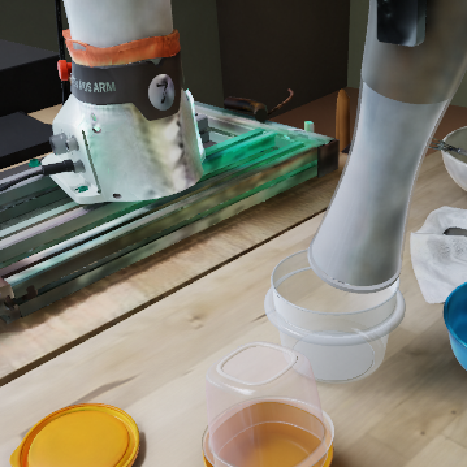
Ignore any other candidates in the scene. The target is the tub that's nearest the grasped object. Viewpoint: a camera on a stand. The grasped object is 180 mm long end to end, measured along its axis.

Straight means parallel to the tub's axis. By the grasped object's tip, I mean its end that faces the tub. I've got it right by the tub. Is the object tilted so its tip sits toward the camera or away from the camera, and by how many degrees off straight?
Tip away from the camera, 12°
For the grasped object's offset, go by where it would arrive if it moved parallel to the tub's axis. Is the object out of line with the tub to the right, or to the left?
right
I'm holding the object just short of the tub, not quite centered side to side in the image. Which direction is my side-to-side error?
Rightward.
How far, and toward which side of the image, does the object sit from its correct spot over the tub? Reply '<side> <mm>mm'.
right 12mm
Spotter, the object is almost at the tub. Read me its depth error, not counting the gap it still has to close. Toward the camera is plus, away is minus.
-4 mm
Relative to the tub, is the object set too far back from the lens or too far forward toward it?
Too far back from the lens, 4 mm.
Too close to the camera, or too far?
Too far.
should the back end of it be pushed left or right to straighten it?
left
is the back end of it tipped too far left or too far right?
right
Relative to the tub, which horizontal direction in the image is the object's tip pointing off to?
Left
